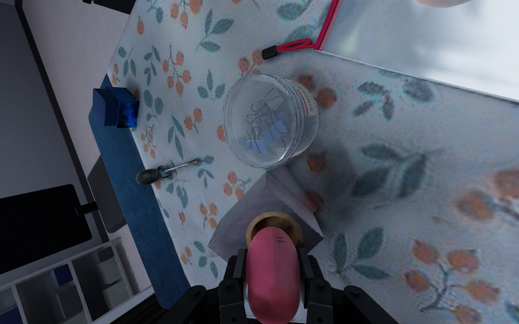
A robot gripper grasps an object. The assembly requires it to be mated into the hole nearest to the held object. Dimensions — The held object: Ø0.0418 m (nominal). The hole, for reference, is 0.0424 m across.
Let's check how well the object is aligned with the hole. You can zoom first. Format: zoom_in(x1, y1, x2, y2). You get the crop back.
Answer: zoom_in(180, 134, 370, 324)
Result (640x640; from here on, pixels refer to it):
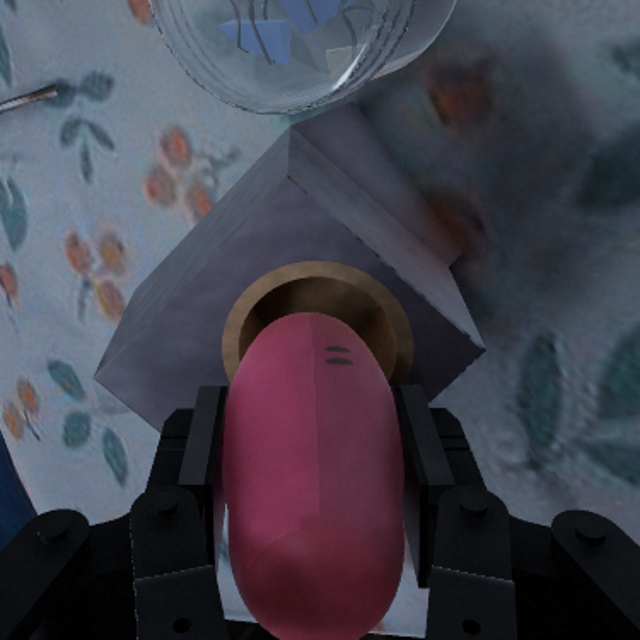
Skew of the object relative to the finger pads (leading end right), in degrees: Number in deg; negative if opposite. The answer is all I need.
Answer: 0.1
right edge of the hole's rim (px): [396, 349]
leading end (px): [308, 368]
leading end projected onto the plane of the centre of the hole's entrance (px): [307, 365]
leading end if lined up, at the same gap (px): [317, 354]
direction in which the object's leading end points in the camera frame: [0.03, -0.20, 0.98]
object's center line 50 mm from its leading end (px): [314, 507]
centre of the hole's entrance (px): [317, 350]
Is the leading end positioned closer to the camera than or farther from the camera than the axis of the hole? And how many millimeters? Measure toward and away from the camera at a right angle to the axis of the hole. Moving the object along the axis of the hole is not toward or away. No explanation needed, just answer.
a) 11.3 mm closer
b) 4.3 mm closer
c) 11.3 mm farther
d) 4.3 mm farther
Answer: d
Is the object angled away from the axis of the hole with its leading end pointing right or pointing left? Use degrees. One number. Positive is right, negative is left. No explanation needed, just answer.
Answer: -0.8
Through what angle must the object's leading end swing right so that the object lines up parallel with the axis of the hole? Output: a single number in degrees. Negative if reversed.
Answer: 0.8
